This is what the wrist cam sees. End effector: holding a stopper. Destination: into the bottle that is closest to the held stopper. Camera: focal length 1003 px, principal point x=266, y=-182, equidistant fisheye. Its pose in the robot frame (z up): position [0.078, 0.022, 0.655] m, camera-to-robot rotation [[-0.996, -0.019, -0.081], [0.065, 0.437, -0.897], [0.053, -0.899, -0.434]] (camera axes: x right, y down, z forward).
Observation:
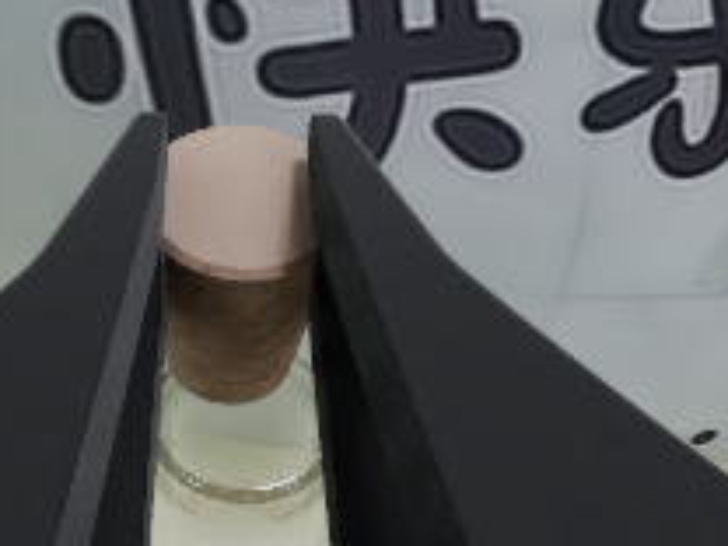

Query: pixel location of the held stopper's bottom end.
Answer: x=228, y=354

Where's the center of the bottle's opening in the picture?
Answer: x=245, y=415

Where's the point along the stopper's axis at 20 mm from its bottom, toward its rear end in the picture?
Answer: x=236, y=266

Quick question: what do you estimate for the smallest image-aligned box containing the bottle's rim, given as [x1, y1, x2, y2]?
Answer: [165, 353, 323, 481]

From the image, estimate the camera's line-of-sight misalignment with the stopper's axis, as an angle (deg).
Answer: 32.2

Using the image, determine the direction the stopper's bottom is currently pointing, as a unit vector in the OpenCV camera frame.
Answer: [-0.07, 0.89, 0.45]

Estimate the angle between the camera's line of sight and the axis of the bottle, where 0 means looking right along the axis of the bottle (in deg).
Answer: 30.1

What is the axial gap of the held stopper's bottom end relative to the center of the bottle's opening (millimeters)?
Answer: 13.6

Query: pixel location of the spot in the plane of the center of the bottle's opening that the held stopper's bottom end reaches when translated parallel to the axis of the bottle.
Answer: x=225, y=404

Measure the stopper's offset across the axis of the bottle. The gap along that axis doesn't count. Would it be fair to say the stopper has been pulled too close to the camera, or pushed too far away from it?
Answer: pushed

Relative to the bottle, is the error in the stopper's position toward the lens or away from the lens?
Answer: Away from the lens

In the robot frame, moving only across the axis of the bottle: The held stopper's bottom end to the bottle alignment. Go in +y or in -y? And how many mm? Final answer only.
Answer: 1.8 mm +y

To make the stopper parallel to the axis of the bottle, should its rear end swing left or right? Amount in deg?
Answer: 1.2° left

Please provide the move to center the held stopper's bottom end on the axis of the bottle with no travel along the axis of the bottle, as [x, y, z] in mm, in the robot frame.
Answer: [-2.6, 1.8, 0.0]

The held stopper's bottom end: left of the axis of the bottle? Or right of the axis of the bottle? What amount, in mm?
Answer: 2.8 mm left

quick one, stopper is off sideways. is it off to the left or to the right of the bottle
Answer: to the left

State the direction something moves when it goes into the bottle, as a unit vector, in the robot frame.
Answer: [0.00, 0.00, -1.00]

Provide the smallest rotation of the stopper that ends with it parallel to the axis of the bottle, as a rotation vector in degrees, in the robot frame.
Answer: [1, 1, 0]

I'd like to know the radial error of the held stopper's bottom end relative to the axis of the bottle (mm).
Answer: 3.2
